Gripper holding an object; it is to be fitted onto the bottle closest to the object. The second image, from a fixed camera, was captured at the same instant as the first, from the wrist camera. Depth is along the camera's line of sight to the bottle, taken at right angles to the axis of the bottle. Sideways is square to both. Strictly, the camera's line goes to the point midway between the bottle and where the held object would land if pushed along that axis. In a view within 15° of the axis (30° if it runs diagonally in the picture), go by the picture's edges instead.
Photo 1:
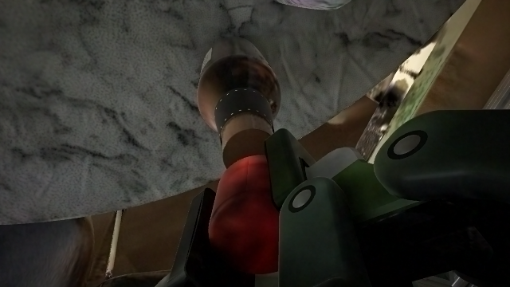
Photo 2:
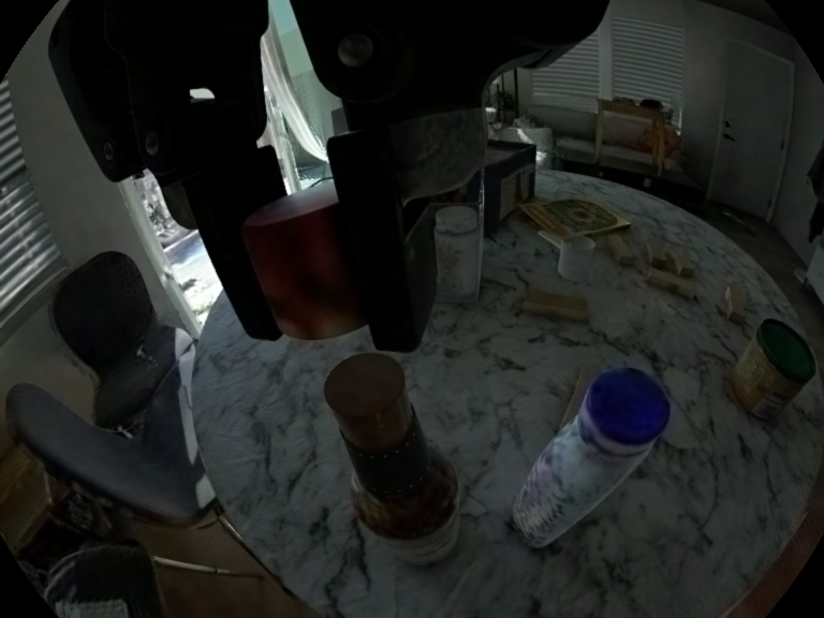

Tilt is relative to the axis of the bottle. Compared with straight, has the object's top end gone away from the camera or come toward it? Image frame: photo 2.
Away
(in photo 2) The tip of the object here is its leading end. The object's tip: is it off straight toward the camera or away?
Toward, by 4°.
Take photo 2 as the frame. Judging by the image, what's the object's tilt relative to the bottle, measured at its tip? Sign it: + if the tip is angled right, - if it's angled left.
2°
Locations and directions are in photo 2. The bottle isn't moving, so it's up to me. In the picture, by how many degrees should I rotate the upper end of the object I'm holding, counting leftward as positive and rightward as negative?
-2°
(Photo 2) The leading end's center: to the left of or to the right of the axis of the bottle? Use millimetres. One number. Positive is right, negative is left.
+0.2
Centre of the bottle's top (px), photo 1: [251, 155]
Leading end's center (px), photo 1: [260, 193]
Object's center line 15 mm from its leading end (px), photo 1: [262, 224]
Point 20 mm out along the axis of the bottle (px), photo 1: [256, 182]
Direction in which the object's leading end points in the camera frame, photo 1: [-0.01, -0.41, 0.91]
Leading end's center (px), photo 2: [336, 298]
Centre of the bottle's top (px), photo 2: [363, 381]
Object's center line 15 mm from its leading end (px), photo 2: [313, 228]
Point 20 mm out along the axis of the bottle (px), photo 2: [343, 322]
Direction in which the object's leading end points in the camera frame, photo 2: [0.17, 0.81, 0.56]
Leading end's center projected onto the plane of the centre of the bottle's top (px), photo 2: [364, 382]
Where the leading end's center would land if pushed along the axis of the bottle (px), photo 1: [252, 155]
